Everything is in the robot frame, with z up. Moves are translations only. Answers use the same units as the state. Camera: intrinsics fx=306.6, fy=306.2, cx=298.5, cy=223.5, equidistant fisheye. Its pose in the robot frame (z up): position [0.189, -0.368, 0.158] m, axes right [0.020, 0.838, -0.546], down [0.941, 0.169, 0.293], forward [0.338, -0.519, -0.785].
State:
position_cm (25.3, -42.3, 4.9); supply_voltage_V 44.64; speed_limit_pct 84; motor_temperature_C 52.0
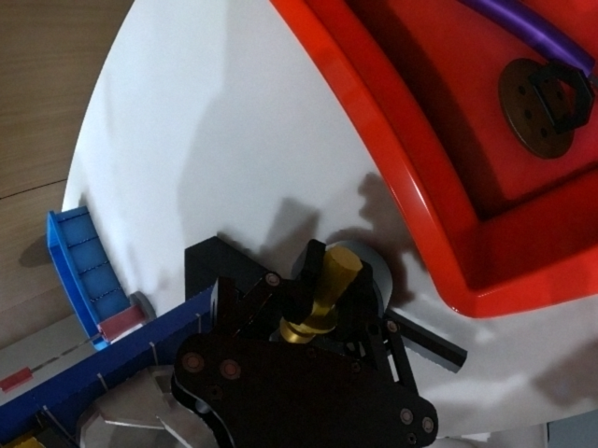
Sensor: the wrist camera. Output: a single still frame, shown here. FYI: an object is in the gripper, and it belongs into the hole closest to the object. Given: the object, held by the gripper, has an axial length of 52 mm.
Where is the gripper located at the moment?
(25.3, -42.3, 4.9)

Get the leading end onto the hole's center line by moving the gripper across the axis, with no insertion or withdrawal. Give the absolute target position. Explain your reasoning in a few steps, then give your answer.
Now at (25.3, -42.3, 4.9)
Move by (0.1, 0.4, -0.2)
x: 25.3 + 0.1 = 25.4
y: -42.3 + 0.4 = -41.9
z: 4.9 - 0.2 = 4.7
Answer: (25.4, -41.9, 4.7)

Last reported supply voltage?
44.64 V

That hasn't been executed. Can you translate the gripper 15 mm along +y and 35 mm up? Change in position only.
(0.0, 1.5, 3.5)
